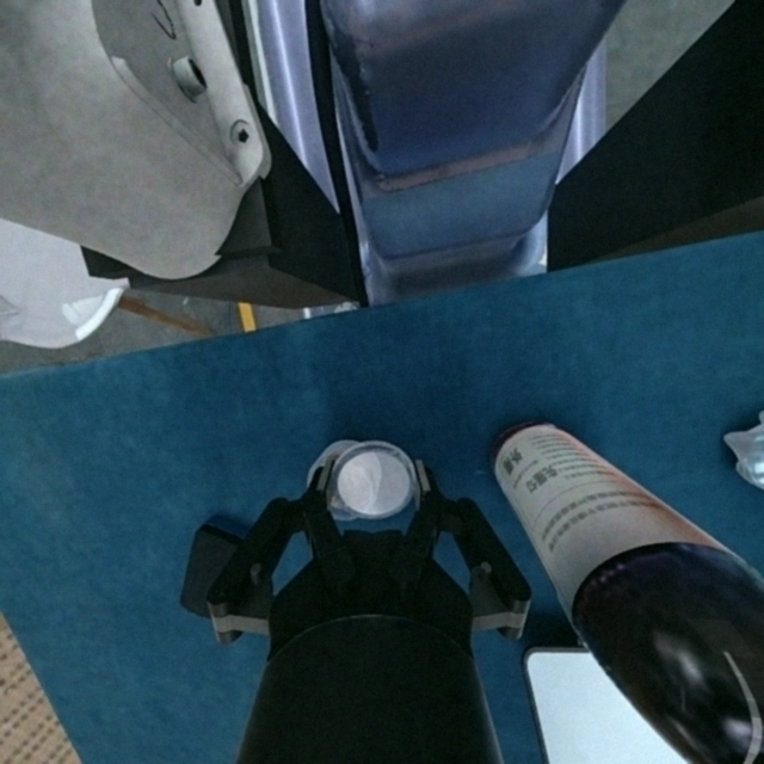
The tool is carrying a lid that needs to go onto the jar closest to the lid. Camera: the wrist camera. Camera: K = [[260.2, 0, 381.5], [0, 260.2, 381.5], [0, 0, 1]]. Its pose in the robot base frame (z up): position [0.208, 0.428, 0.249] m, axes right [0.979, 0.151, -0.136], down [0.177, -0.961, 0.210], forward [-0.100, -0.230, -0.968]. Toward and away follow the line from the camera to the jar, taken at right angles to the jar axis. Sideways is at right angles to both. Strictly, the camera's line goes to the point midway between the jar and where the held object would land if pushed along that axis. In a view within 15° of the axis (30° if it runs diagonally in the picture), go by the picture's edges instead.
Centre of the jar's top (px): (339, 491)
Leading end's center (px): (373, 478)
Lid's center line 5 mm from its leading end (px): (373, 482)
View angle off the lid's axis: 35 degrees
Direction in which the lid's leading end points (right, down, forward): [-0.02, -0.25, 0.97]
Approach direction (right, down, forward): [0.14, -0.21, 0.97]
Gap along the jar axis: 9.7 mm
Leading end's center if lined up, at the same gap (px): (336, 499)
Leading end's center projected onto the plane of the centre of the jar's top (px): (375, 471)
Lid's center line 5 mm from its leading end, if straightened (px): (372, 482)
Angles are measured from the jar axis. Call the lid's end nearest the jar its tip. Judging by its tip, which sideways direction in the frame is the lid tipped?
Left
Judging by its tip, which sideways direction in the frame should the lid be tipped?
Right
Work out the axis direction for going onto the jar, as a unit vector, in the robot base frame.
[0.00, 0.00, -1.00]
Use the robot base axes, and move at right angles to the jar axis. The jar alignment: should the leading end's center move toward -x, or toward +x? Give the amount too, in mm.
-x, 26.5 mm
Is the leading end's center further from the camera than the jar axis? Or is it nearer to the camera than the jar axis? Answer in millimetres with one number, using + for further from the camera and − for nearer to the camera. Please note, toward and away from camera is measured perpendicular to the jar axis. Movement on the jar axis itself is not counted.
-29.8
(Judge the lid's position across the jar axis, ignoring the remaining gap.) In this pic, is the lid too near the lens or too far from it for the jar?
Too near
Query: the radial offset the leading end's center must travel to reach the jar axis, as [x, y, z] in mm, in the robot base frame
[-26.5, -25.1, 0.0]
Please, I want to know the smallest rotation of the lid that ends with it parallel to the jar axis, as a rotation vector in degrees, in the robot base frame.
[-1, -9, 0]
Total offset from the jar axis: 36.5 mm
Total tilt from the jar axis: 10 degrees
